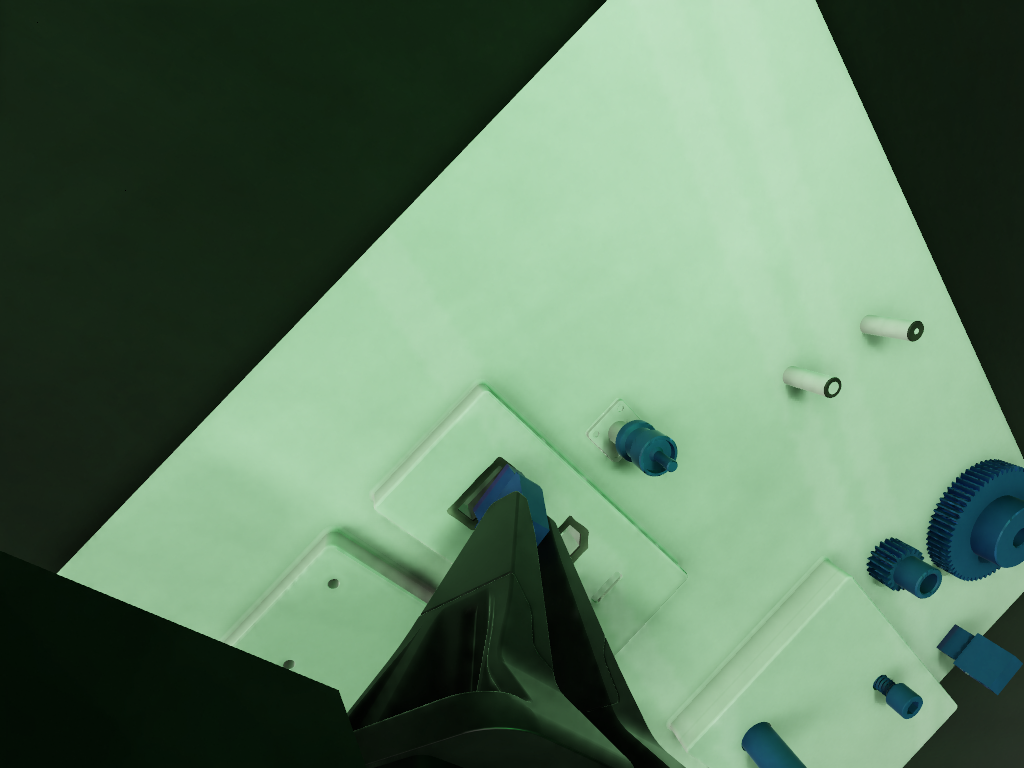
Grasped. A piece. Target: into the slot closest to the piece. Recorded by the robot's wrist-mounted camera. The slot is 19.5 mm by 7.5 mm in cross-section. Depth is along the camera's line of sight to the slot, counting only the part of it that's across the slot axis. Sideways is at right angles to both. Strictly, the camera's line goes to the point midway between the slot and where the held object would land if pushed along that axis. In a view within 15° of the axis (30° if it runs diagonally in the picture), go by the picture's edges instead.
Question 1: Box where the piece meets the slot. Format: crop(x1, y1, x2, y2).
crop(450, 410, 600, 560)
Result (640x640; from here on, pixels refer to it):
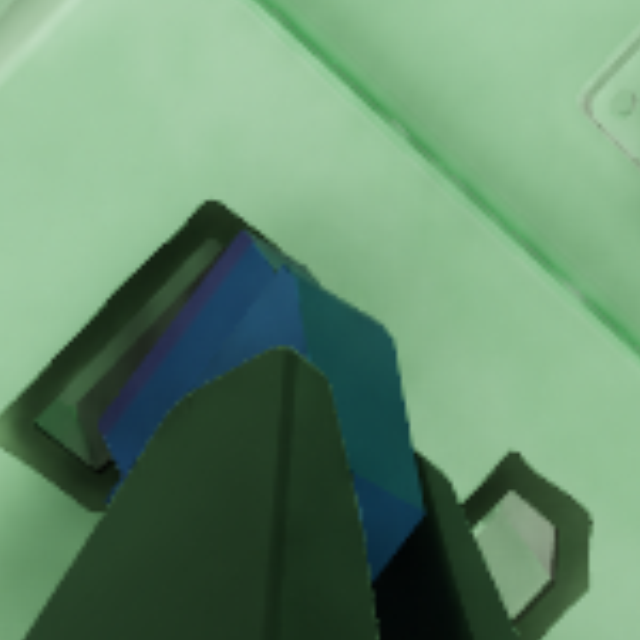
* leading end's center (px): (201, 344)
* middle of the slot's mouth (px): (154, 357)
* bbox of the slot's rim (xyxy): [30, 234, 277, 478]
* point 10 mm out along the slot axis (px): (188, 423)
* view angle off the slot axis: 30.9°
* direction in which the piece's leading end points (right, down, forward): [-0.33, -0.30, 0.90]
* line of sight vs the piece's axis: 35.0°
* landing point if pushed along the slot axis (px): (195, 333)
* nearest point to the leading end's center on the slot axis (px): (160, 369)
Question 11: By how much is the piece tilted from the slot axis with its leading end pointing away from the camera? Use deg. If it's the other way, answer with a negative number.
-3.7
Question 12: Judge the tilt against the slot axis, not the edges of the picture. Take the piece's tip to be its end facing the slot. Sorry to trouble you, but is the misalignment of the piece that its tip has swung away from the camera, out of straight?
No
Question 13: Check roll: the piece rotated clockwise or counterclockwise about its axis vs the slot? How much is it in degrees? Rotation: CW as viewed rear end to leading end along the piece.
8.0° counterclockwise
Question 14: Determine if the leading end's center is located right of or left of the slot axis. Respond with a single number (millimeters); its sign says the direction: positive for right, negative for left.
+4
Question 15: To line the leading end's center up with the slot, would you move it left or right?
left
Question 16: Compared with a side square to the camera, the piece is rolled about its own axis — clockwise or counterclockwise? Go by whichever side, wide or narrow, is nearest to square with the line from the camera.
counterclockwise
